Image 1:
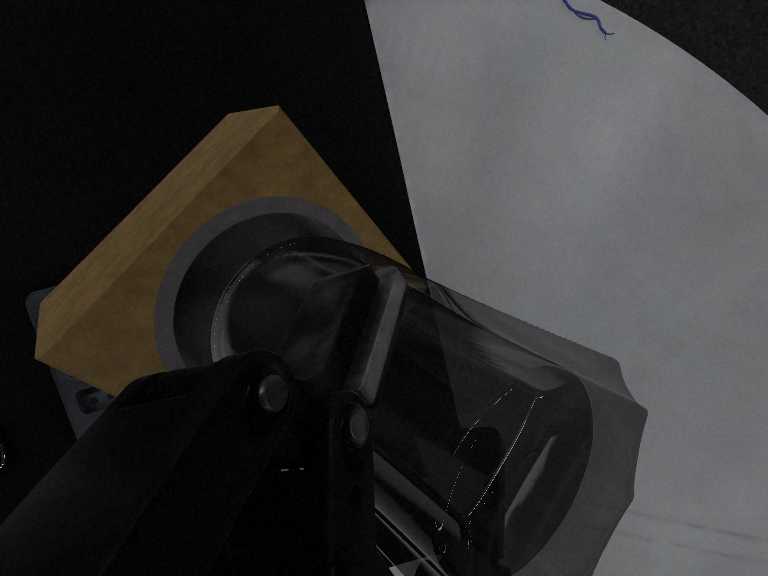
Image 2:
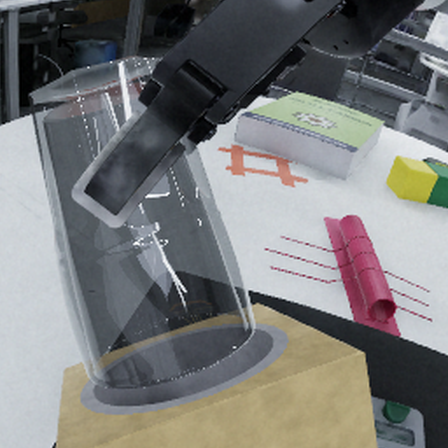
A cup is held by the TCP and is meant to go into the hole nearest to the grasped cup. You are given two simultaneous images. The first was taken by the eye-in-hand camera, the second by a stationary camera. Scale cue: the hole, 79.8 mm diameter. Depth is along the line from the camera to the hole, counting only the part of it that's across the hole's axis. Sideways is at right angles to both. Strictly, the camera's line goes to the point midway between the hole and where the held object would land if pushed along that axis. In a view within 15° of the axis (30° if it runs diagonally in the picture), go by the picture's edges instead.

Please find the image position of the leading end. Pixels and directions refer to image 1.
(308, 328)

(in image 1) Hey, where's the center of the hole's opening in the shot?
(280, 311)

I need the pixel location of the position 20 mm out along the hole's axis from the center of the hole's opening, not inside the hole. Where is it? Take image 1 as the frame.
(302, 328)

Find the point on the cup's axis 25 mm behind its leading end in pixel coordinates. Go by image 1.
(336, 348)

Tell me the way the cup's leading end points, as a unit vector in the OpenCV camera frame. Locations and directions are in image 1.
[-0.56, -0.21, 0.80]

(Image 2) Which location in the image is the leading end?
(170, 346)

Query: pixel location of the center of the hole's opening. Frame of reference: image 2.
(181, 361)

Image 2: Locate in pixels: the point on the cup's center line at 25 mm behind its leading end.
(154, 294)

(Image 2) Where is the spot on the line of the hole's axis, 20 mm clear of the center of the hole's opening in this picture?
(168, 317)

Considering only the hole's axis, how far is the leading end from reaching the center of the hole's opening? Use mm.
4.3 mm

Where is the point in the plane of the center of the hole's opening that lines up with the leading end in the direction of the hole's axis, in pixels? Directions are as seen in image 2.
(173, 355)

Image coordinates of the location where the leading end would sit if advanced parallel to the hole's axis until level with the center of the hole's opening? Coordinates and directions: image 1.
(303, 325)

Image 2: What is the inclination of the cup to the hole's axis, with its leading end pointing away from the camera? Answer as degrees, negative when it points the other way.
+4

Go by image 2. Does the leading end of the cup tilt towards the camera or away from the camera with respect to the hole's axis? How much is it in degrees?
4 degrees away

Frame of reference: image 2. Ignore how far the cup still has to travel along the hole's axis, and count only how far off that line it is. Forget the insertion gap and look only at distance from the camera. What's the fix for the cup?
Move it toward the camera.

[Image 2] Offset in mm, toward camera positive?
-12.5 mm

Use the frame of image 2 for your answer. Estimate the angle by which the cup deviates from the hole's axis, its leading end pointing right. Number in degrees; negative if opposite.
0

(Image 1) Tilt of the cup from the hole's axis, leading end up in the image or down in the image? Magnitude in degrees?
1 degree down
